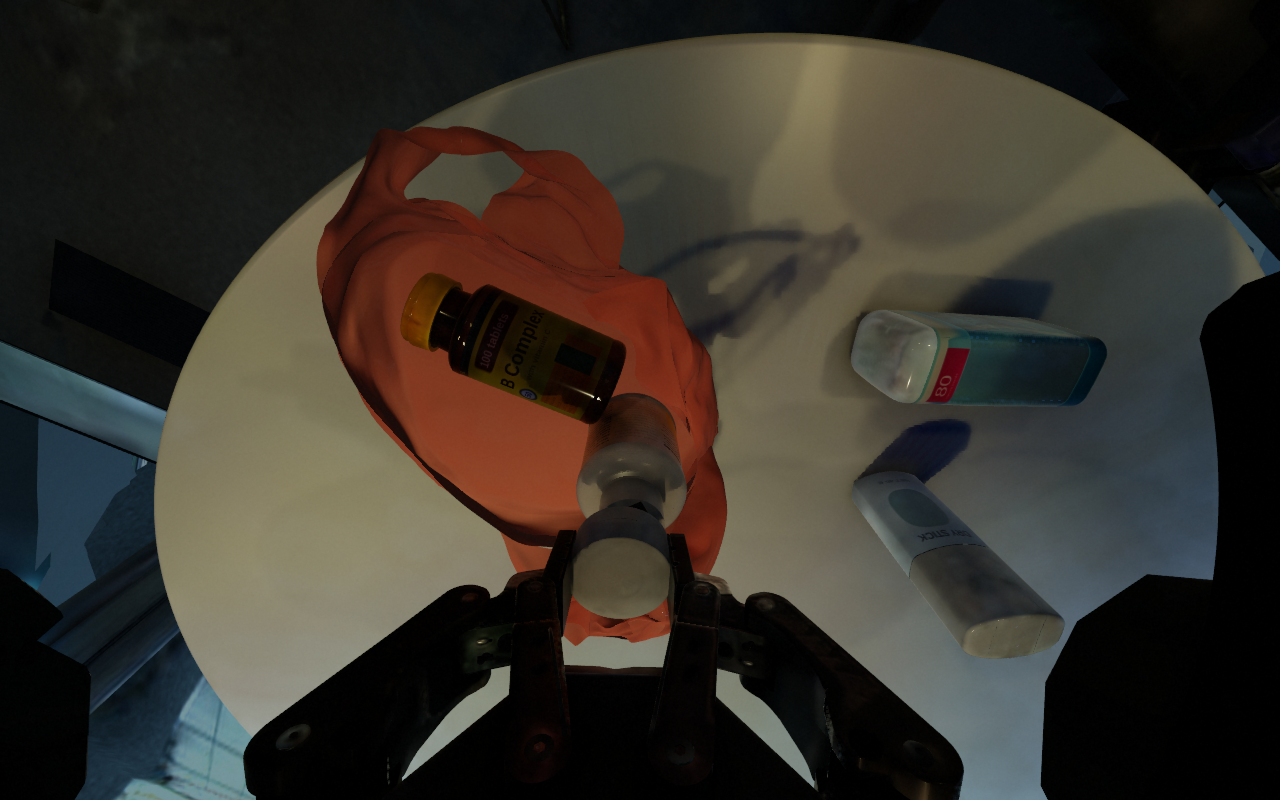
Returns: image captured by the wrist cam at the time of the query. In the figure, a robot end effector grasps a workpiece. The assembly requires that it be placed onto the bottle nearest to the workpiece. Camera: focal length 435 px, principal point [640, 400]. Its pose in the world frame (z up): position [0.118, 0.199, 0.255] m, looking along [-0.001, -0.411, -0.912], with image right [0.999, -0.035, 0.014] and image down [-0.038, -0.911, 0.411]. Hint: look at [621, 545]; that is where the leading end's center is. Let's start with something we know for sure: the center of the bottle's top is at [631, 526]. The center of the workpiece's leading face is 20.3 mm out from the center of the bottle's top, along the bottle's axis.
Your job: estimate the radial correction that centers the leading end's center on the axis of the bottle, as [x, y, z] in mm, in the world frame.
[3.3, -7.9, 0.0]

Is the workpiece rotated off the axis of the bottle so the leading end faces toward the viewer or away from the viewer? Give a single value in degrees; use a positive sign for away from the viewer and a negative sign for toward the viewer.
2

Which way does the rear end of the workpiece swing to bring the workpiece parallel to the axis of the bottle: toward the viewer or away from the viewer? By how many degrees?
2° away

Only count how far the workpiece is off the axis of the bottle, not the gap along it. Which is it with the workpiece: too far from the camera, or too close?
Too close to the camera, 7.6 mm.

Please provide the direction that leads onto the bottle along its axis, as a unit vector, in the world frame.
[0.00, 0.00, -1.00]
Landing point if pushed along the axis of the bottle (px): [623, 513]
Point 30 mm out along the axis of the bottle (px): [630, 577]
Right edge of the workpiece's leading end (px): [668, 546]
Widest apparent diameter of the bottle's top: 68 px
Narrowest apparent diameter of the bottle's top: 53 px

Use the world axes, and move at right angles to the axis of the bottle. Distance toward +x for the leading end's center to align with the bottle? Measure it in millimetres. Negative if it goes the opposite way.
3.3
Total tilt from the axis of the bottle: 2°
